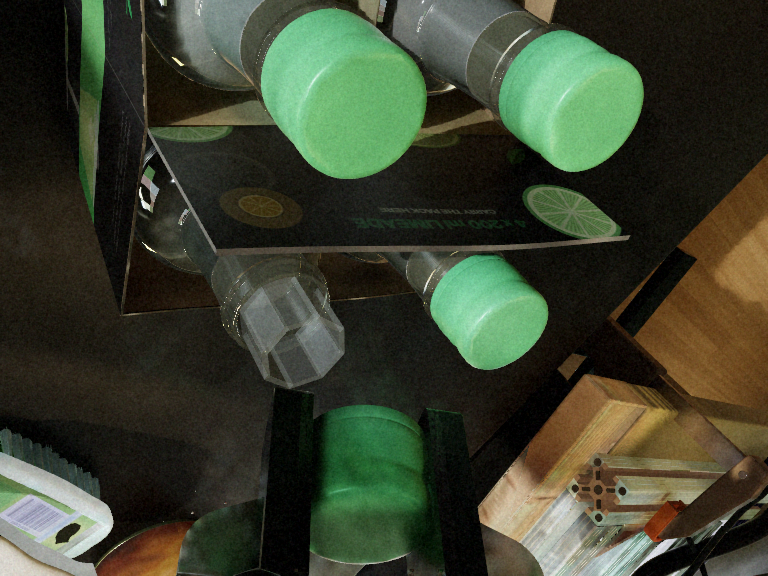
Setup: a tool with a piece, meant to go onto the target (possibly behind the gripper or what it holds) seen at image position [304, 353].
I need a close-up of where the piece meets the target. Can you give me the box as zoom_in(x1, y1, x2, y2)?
zoom_in(170, 240, 490, 560)
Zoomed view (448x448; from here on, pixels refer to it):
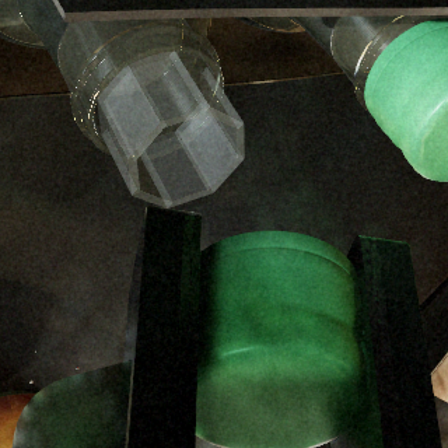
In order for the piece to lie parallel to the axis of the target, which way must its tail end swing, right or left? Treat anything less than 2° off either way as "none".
right
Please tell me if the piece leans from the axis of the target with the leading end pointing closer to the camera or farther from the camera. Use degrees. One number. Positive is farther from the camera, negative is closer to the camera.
8
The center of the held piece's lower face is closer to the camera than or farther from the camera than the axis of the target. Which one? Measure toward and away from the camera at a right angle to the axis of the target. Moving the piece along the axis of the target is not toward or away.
farther
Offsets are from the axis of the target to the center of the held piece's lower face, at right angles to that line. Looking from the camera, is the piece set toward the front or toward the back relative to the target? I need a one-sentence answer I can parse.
It is set toward the back.
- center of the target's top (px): (188, 159)
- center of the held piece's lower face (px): (269, 288)
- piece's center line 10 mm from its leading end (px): (270, 349)
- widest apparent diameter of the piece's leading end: 179 px
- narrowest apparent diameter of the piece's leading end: 112 px
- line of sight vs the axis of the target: 48°
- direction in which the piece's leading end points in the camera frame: [-0.04, -0.65, 0.76]
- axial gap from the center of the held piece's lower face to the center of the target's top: 25.7 mm
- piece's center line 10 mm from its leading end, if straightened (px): (301, 342)
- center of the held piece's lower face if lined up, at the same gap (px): (257, 279)
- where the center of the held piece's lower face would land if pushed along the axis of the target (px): (200, 168)
